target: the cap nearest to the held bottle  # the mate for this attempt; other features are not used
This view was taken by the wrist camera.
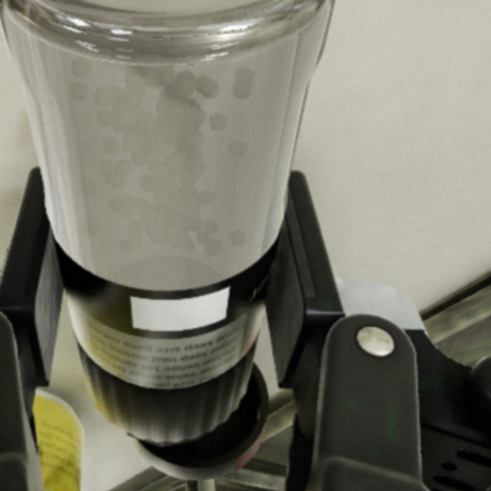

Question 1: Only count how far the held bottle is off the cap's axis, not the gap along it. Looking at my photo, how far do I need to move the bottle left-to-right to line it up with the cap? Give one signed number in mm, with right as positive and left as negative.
+8.0 mm
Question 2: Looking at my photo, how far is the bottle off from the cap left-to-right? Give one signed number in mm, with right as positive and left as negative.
-8.0 mm
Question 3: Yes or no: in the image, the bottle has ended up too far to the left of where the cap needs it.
Yes
